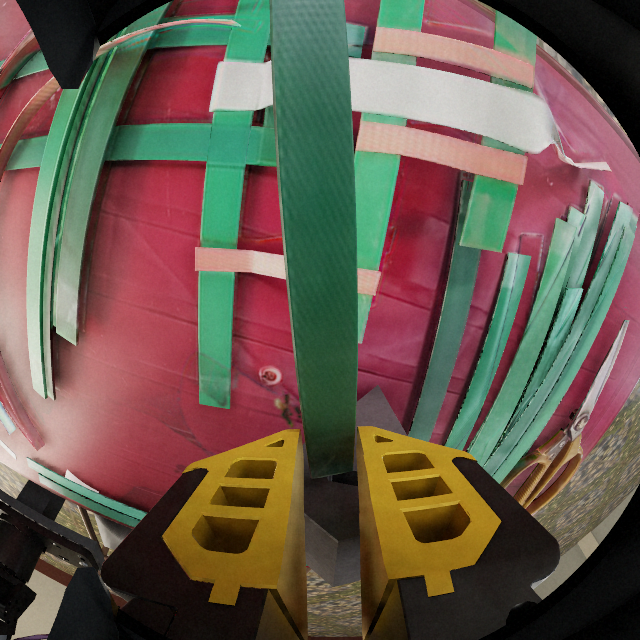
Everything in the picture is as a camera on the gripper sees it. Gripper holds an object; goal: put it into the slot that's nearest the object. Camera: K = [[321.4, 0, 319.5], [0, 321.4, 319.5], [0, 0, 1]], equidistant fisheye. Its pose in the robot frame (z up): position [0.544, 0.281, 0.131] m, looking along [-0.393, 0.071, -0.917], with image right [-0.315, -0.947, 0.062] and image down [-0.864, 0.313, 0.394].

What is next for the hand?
Swing the object's tail end 4° right and 5° away from the camera, pivoting on its leading end. Roll it 22° clockwise, as seen from its tail end. Shift the object 8.3 mm right and 4.7 mm away from the camera. Then slide it straight in.
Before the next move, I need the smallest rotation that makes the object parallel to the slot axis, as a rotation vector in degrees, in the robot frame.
[1, 4, -5]
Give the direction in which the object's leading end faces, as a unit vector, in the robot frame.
[-0.97, 0.24, -0.08]
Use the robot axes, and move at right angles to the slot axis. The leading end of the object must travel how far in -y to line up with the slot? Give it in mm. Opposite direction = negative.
+8.6
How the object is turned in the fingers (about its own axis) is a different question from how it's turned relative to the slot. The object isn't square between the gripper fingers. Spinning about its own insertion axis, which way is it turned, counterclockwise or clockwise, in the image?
counterclockwise
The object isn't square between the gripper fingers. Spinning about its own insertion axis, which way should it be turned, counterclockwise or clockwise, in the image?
clockwise
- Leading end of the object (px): (331, 474)
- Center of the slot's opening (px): (355, 478)
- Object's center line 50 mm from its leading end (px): (320, 350)
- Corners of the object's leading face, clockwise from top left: (310, 475), (352, 469), (353, 473), (310, 479)
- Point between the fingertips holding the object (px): (329, 437)
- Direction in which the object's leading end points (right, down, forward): [0.07, 0.88, 0.47]
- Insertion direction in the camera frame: [0.00, 0.92, 0.39]
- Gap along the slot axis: 7.0 mm
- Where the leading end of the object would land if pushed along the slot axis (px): (331, 486)
